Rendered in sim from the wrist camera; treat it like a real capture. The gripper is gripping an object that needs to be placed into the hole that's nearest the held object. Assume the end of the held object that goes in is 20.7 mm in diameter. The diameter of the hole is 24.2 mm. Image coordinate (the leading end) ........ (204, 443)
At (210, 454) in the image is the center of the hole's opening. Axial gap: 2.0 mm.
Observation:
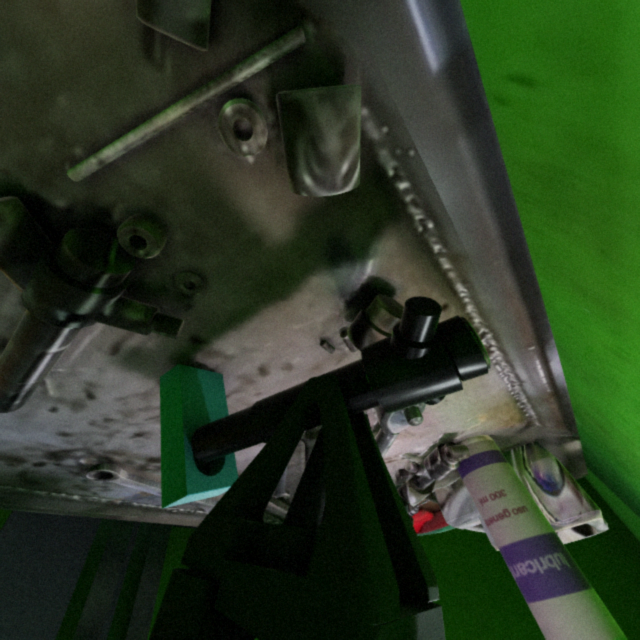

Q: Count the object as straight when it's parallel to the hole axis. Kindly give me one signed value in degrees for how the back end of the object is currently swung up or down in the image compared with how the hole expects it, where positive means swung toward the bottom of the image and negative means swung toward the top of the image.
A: +7°

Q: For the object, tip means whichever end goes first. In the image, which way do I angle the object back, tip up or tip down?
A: Tip down

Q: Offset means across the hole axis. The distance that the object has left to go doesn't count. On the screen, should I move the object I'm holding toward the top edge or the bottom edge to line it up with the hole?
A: bottom

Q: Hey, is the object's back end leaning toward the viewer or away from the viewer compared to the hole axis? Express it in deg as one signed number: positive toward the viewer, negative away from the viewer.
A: 1

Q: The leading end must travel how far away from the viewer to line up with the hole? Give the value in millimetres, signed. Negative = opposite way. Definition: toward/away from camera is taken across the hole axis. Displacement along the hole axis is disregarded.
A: 2.4

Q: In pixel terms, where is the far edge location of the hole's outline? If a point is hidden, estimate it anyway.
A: (223, 446)

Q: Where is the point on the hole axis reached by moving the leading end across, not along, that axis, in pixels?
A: (212, 453)

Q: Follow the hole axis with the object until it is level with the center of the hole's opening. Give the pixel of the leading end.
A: (202, 444)

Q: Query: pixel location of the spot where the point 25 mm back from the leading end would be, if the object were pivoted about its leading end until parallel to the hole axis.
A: (234, 426)
